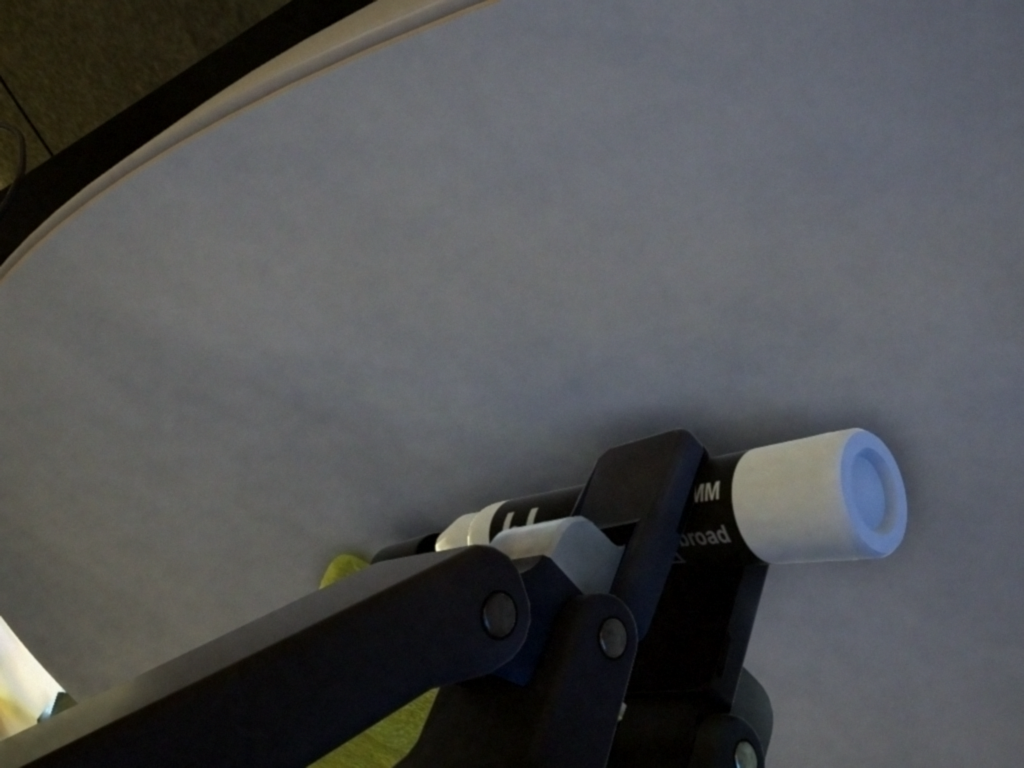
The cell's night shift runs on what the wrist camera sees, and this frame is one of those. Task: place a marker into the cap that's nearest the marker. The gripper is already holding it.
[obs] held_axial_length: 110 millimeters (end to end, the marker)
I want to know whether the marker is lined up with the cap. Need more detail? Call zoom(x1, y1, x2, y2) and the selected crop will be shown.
zoom(390, 500, 520, 630)
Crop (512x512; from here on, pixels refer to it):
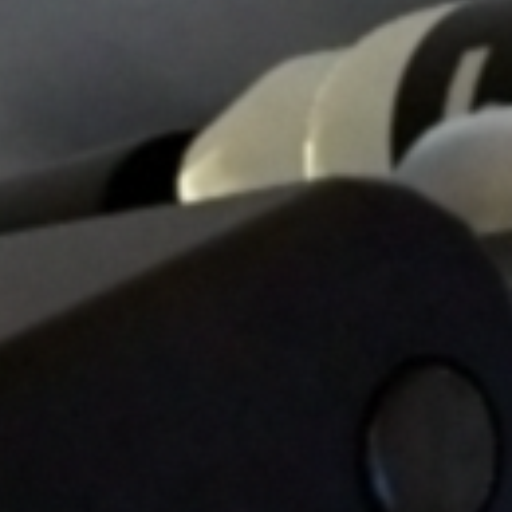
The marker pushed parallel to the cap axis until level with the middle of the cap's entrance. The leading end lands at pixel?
x=164, y=214
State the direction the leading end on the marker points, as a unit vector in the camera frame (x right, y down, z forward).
[-0.61, 0.23, 0.76]
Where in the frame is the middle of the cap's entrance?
x=196, y=244
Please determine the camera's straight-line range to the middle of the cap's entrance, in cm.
20.9 cm
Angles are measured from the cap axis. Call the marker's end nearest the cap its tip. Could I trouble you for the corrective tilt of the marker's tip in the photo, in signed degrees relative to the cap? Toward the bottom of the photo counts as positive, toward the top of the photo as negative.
+7.6°
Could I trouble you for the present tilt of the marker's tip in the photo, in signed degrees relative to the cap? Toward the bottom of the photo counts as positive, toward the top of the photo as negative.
-7.6°
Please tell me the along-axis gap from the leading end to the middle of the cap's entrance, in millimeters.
8.6 mm
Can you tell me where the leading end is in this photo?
x=234, y=187
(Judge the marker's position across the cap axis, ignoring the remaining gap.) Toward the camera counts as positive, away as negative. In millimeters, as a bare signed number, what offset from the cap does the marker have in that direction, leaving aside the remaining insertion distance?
1.6
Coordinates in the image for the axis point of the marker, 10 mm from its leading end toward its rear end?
x=325, y=175
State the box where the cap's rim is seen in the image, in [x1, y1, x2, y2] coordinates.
[98, 132, 291, 358]
